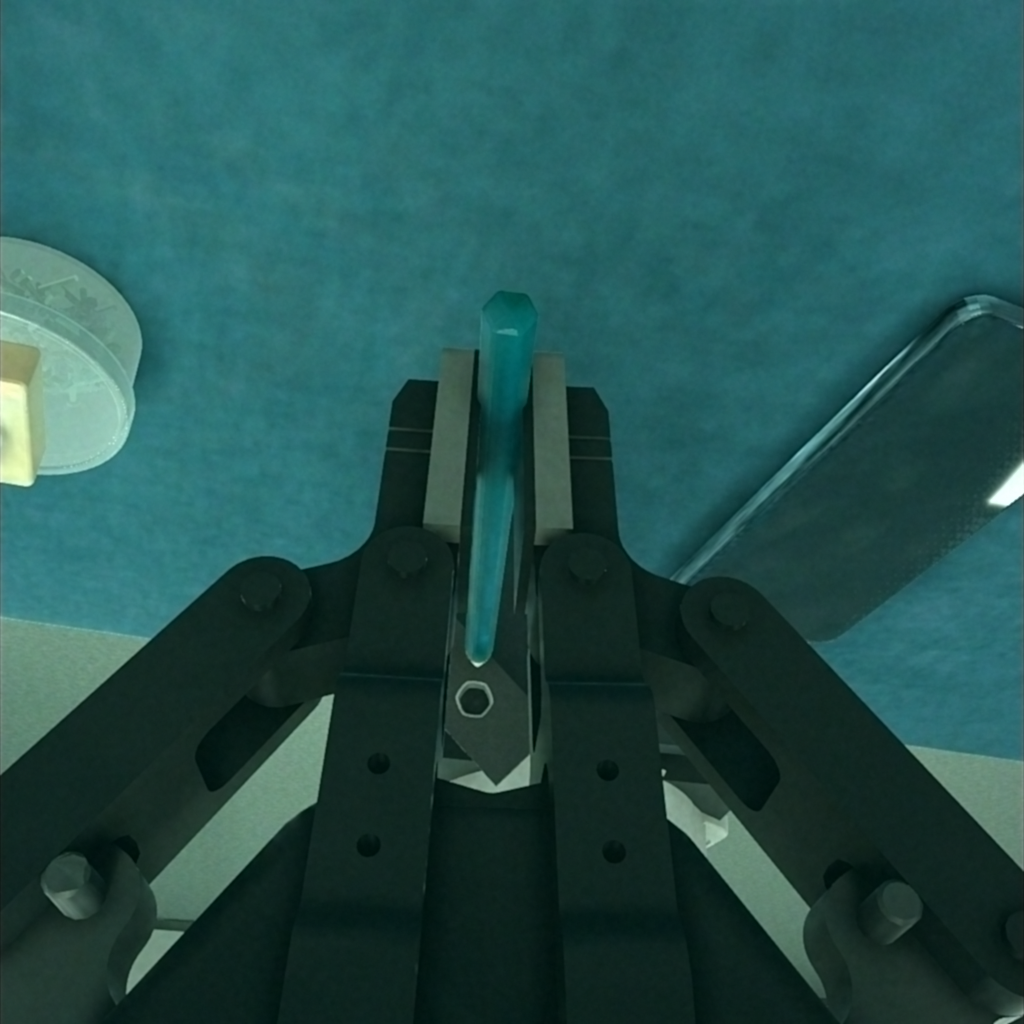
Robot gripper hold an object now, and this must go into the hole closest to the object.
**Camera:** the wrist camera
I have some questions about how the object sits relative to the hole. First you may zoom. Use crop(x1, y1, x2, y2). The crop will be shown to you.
crop(410, 570, 590, 750)
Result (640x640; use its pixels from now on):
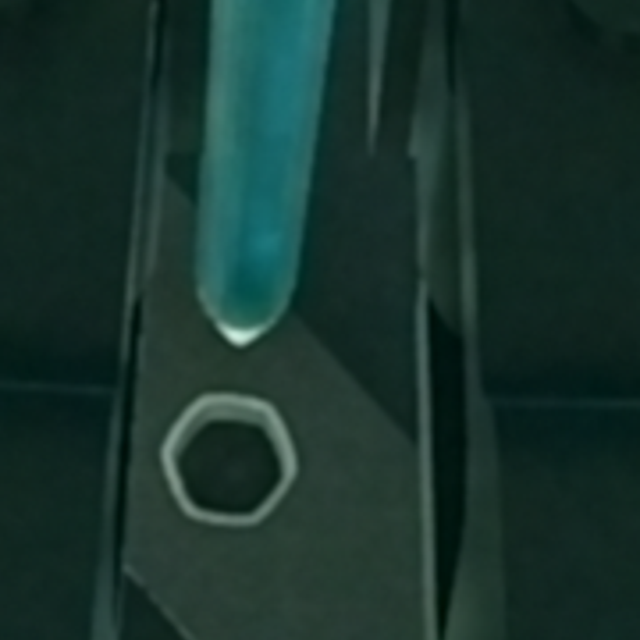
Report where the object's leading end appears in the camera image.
(239, 342)
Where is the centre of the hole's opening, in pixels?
(229, 459)
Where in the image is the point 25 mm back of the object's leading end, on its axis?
(248, 249)
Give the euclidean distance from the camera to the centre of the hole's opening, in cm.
29.6 cm
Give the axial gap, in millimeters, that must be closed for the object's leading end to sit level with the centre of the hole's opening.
Can't tell exactly when looking along the axis: about 0 to 6 mm. A look from the side would help.
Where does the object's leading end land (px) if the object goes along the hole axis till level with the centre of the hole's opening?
(239, 344)
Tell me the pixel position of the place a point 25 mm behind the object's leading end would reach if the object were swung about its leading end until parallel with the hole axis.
(239, 317)
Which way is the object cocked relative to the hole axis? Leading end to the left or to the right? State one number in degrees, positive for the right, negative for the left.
-1
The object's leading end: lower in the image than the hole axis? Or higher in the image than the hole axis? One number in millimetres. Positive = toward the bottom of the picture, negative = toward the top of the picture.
-9
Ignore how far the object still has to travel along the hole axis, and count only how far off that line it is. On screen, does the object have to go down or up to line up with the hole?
Down
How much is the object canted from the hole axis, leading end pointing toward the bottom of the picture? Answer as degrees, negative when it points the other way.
11
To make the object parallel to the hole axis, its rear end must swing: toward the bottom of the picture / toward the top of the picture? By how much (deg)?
11° down
